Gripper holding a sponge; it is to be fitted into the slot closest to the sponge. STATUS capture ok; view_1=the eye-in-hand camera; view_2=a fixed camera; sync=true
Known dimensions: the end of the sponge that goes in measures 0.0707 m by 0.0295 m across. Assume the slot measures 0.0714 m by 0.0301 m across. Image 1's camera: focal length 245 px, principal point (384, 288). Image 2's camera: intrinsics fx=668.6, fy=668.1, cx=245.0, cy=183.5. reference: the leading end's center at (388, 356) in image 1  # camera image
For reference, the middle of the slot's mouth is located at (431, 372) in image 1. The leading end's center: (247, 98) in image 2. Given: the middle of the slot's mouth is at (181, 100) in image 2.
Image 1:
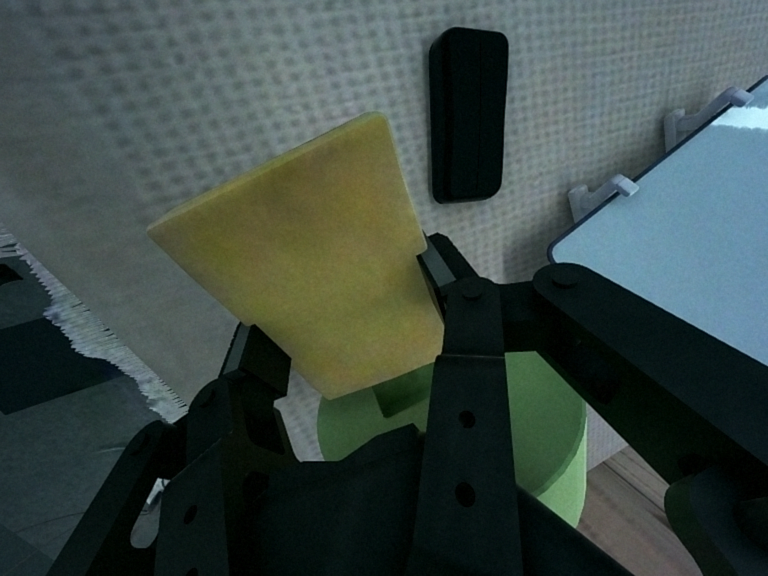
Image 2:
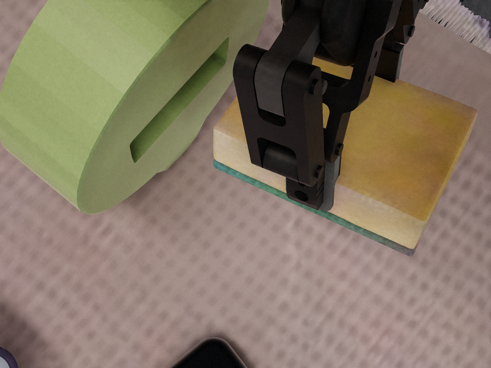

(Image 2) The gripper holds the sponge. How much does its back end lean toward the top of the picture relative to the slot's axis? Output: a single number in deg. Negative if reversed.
14

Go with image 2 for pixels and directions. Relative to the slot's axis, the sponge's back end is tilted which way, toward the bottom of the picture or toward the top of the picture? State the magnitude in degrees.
up, 14 deg

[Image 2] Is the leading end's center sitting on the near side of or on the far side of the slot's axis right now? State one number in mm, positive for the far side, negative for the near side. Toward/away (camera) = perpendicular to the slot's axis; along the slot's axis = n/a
5.6

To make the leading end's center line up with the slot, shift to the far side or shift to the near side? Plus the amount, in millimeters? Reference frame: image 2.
near side, 5.6 mm

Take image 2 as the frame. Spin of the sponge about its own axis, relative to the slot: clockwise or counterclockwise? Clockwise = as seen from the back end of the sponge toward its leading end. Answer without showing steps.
clockwise

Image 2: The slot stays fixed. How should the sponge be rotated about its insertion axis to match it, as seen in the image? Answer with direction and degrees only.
counterclockwise 15 degrees

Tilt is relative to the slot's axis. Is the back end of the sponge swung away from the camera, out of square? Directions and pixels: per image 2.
No

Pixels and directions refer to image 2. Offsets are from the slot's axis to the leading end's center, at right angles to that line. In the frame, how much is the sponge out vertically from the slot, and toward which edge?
20.3 mm, toward the top edge

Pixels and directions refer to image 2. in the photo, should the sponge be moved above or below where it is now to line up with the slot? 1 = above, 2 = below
2
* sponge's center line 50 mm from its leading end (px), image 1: (345, 288)
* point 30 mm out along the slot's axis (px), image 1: (419, 330)
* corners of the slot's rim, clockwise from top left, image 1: (369, 383), (466, 336), (499, 360), (384, 420)
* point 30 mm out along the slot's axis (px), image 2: (229, 139)
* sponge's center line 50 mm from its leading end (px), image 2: (342, 138)
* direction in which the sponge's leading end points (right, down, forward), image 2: [-0.87, -0.40, 0.28]
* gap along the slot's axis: 24.1 mm
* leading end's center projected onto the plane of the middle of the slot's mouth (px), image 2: (209, 68)
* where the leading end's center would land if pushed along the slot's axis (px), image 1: (400, 390)
